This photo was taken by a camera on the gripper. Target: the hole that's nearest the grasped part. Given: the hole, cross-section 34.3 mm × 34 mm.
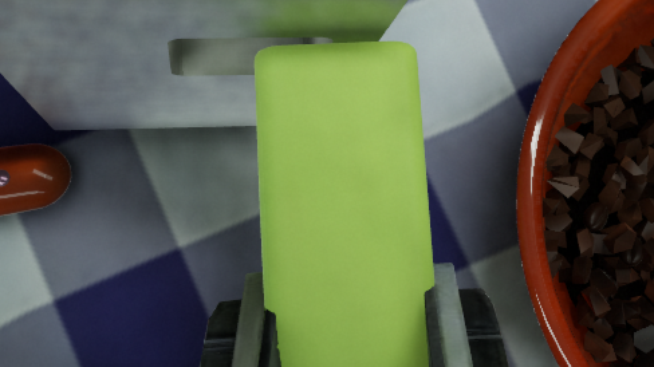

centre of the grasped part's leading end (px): [331, 60]
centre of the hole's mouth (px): [247, 57]
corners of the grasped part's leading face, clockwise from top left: [255, 43], [415, 37], [396, 74], [259, 79]
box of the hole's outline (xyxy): [166, 37, 335, 76]
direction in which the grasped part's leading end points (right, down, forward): [-0.06, -0.98, 0.18]
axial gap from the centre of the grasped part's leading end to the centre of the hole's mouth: 2 mm
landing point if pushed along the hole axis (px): [331, 51]

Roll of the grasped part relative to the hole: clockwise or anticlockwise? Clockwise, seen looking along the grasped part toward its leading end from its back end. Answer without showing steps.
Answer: anticlockwise

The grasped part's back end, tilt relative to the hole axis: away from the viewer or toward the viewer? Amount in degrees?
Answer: 1° toward

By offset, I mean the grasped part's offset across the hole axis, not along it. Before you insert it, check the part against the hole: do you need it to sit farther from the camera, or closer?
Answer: Farther

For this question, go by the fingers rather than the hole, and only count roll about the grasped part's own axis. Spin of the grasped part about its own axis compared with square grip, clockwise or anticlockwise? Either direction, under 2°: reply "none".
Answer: clockwise

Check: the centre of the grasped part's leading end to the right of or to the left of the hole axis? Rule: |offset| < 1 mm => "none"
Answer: right

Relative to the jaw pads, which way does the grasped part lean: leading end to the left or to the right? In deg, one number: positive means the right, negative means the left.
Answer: 0
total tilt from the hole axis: 1°
